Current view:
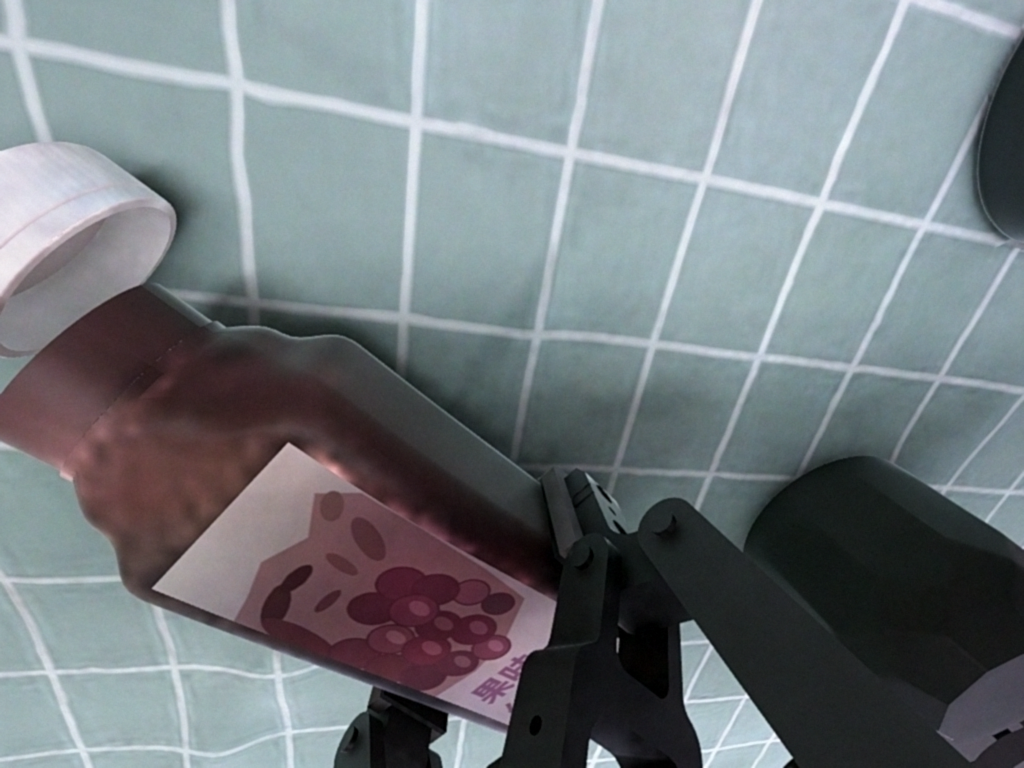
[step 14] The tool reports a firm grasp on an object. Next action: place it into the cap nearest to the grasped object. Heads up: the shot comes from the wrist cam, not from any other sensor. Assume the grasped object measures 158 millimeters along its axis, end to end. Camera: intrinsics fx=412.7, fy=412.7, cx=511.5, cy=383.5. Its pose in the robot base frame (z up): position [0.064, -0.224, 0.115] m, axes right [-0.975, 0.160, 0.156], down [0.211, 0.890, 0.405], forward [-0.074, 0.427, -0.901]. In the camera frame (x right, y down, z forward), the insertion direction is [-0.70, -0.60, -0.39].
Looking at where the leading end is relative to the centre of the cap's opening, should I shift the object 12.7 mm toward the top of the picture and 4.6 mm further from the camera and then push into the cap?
Yes. It's already straight, so go ahead.
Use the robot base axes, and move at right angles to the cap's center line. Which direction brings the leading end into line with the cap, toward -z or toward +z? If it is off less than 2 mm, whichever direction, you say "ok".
-z
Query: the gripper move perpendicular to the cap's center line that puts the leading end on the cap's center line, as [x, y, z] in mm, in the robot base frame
[-6.3, -4.6, -11.1]
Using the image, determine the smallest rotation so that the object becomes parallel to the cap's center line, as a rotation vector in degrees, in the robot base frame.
[1, 1, 1]
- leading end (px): (86, 355)
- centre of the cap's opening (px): (95, 278)
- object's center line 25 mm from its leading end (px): (217, 430)
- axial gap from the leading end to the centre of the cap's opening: 9.6 mm
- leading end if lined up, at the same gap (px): (146, 310)
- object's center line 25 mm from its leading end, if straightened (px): (218, 429)
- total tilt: 1 deg
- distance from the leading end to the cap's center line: 13.5 mm
